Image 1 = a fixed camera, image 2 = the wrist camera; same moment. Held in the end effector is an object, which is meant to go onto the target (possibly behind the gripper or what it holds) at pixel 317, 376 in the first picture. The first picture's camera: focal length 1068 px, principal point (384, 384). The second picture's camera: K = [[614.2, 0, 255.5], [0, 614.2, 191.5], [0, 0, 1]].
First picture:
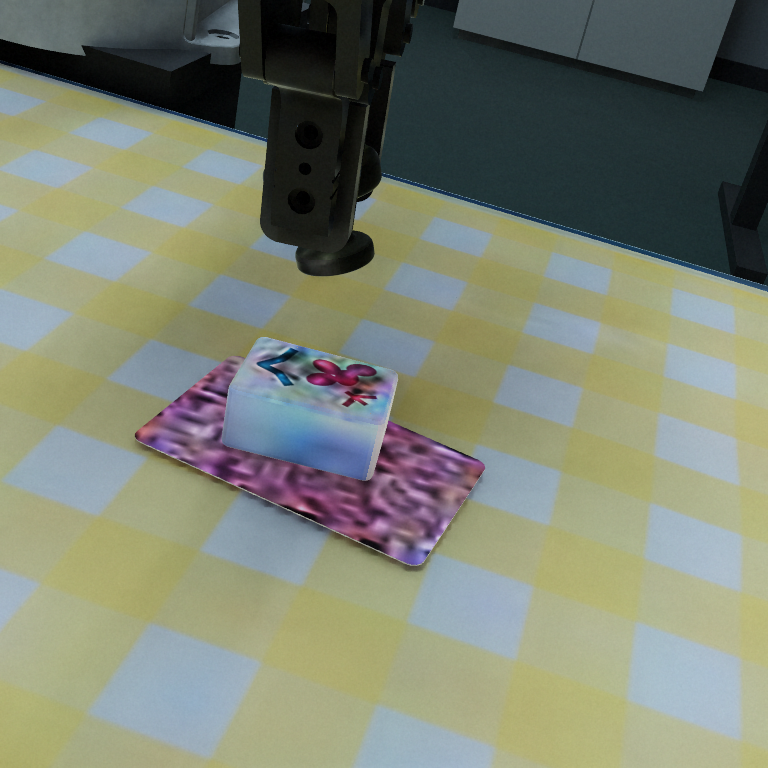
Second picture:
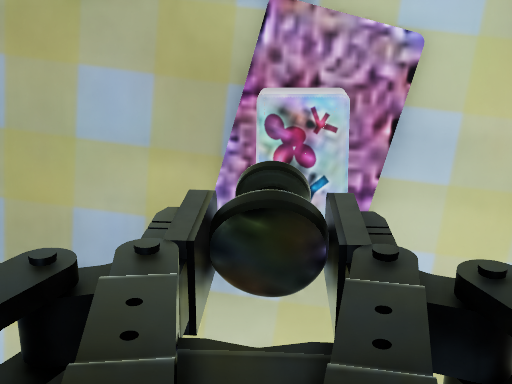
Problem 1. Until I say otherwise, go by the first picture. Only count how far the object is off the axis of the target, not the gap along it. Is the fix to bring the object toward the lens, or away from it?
Toward the lens, 8.5 mm.
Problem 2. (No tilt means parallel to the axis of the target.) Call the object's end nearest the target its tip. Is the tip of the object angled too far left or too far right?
Too far right
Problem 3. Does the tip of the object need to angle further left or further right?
Further left
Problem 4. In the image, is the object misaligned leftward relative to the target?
Yes
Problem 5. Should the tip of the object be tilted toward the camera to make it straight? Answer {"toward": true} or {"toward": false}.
{"toward": false}
